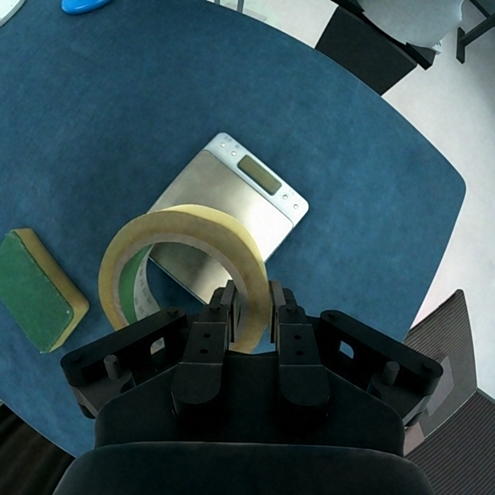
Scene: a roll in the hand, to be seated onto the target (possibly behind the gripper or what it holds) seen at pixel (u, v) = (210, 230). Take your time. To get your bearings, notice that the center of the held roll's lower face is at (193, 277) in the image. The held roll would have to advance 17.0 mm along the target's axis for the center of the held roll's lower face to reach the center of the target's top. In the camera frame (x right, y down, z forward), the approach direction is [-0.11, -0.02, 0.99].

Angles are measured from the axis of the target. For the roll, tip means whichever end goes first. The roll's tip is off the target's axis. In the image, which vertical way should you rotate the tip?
Down
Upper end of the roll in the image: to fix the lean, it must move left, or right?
right
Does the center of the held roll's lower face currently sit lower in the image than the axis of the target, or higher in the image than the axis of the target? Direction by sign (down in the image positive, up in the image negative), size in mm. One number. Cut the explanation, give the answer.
35.4
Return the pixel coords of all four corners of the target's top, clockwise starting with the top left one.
(204, 146), (296, 224), (220, 316), (126, 237)
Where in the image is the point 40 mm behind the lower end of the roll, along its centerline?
(178, 301)
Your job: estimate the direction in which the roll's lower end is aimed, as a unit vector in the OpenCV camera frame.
[0.02, -0.23, 0.97]
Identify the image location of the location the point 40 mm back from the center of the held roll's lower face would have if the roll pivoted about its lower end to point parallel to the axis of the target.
(186, 287)
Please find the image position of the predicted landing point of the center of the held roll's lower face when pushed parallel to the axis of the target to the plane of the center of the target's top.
(195, 274)
